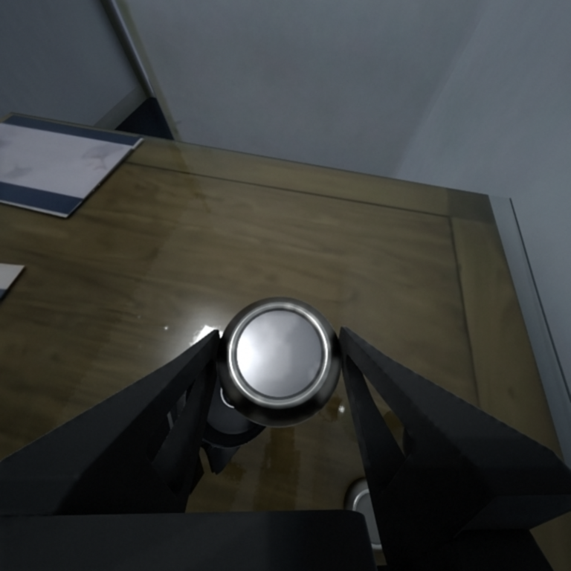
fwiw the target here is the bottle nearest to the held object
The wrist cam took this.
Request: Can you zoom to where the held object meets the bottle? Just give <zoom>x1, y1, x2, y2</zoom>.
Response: <zoom>80, 150, 430, 500</zoom>
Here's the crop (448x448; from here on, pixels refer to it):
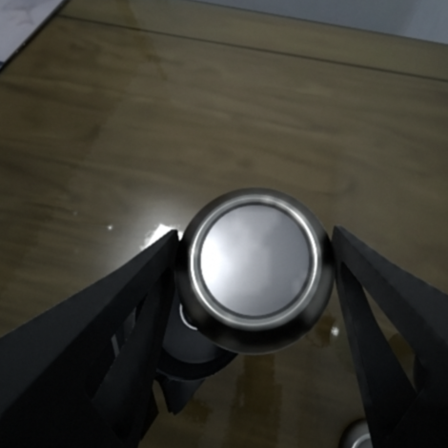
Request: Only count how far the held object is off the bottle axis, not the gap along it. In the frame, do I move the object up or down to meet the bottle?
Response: down
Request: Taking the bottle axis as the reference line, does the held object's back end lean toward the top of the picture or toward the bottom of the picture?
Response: Up
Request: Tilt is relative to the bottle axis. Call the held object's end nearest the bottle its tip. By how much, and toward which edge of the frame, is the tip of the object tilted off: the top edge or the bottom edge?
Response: 4° toward the bottom edge
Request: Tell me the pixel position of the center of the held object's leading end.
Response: (255, 261)
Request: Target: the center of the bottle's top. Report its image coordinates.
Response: (194, 306)
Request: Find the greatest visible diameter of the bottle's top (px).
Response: 141 px
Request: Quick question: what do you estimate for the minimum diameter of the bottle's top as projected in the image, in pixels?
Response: 120 px
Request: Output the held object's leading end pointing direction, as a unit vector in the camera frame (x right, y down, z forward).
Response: [-0.02, 0.51, 0.86]
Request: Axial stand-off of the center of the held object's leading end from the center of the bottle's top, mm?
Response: Hard to tell from nearly end-on: roughly 25 to 41 mm. A side view would help.
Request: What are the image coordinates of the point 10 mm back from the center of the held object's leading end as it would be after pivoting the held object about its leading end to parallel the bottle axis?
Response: (255, 258)
